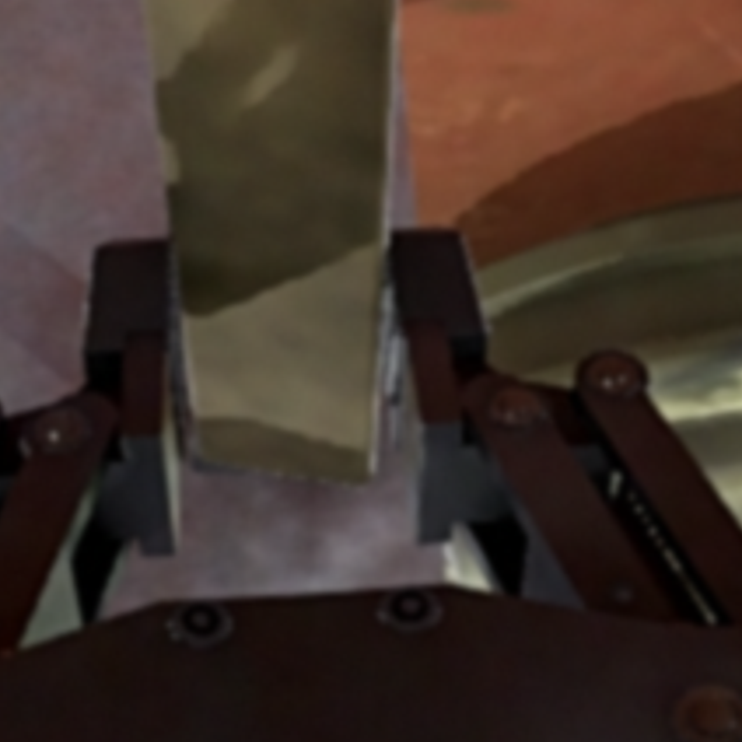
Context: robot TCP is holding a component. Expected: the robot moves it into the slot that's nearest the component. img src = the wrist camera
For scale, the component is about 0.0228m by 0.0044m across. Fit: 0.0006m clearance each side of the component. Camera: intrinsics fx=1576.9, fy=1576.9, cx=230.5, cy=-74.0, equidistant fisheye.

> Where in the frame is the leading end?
(286, 463)
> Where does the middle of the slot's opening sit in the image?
(278, 454)
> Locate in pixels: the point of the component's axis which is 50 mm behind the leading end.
(277, 234)
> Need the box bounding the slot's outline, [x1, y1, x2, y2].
[189, 434, 366, 473]
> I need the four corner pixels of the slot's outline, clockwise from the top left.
(189, 435), (364, 434), (366, 472), (189, 473)
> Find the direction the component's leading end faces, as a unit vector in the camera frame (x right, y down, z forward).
[0.04, 0.75, 0.66]
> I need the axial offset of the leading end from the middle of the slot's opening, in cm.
0.9 cm
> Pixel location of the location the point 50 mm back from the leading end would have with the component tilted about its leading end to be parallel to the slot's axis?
(334, 303)
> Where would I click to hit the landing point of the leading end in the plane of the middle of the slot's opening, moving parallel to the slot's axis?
(279, 483)
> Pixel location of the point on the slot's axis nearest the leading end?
(284, 432)
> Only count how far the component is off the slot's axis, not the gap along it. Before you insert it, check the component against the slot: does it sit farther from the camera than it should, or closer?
Closer
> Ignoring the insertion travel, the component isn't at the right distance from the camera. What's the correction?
Move it farther from the camera.
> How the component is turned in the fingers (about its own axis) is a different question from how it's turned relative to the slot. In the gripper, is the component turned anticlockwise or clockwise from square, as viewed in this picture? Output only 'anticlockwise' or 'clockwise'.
clockwise
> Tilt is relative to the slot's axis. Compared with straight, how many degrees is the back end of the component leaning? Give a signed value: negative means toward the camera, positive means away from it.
+7.6°
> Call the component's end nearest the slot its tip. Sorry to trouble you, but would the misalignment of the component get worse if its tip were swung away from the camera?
No
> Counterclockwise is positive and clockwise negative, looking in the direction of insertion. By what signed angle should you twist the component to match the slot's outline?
+14.0°
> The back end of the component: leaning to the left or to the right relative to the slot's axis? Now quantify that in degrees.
Left, 8.8°
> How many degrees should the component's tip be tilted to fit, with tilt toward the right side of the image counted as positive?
-8.8°
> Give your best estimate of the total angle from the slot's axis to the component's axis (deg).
11.6°
